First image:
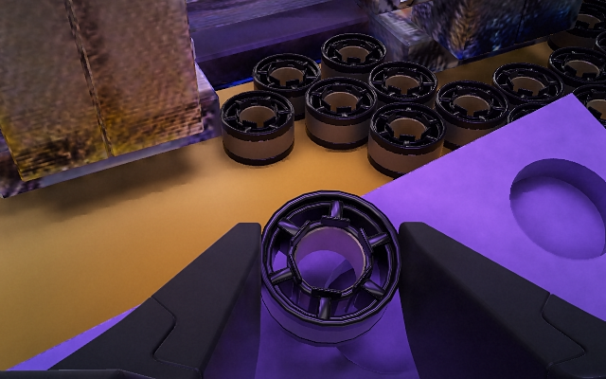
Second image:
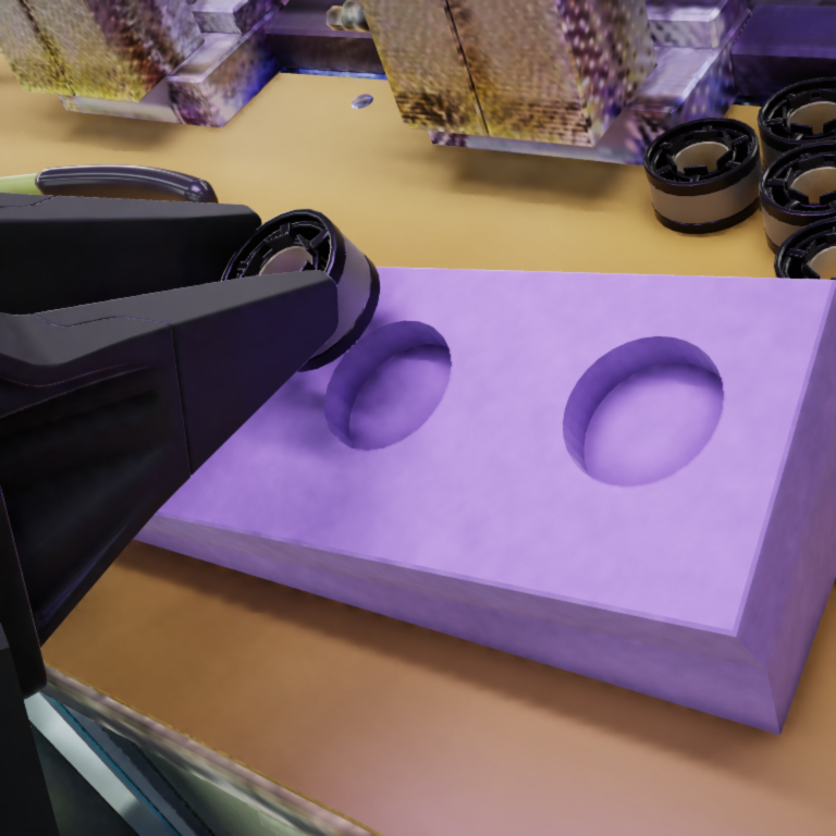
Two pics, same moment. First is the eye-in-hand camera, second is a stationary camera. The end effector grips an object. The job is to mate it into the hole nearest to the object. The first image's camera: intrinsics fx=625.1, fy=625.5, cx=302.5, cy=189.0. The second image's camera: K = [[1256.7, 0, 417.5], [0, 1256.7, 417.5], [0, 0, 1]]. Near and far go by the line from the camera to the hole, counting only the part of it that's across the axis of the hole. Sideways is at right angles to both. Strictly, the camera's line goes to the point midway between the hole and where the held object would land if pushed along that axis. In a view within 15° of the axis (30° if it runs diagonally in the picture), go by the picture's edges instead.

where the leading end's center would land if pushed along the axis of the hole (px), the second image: (354, 342)
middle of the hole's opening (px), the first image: (384, 308)
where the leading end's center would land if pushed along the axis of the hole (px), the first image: (319, 300)
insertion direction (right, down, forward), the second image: [0.50, 0.46, 0.73]
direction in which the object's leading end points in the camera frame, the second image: [0.52, 0.45, 0.72]
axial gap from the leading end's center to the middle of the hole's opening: 11.5 mm
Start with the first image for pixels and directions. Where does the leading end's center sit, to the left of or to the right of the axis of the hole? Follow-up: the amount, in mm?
13.2 mm left
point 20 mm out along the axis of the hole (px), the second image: (325, 327)
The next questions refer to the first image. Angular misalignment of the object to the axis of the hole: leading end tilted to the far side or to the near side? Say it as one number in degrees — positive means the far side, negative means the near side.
1
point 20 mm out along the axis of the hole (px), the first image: (404, 273)
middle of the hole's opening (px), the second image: (386, 384)
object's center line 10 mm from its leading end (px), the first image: (329, 262)
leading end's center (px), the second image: (321, 310)
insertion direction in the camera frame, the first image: [-0.06, 0.49, 0.87]
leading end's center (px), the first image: (324, 281)
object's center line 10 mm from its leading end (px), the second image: (288, 281)
